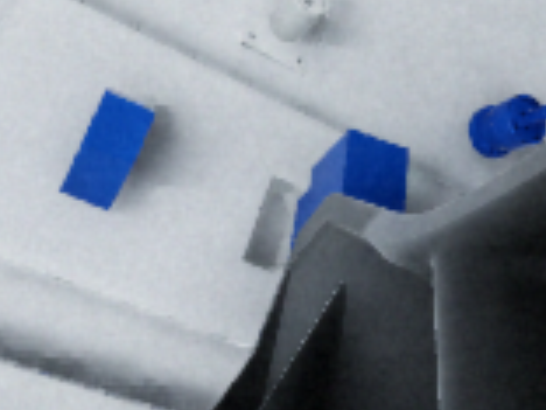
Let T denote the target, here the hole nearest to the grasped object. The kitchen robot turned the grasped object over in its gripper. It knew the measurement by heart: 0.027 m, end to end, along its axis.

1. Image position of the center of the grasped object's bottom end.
(311, 243)
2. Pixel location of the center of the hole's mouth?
(280, 226)
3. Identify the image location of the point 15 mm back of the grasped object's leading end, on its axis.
(343, 217)
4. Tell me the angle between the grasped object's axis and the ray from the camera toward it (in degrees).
30 degrees
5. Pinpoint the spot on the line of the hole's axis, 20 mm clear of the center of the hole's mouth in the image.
(321, 213)
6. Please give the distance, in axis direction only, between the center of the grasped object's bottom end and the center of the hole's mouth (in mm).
4.9 mm
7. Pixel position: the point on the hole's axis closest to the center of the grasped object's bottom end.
(289, 223)
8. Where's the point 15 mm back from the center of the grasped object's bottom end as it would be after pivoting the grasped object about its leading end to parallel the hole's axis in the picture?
(345, 235)
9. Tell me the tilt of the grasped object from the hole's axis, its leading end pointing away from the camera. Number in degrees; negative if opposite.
-4
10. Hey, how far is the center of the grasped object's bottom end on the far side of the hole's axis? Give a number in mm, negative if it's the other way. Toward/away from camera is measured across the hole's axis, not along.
3.4
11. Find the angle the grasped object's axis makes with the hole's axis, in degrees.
13 degrees
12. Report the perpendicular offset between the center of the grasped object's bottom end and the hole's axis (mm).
6.0 mm
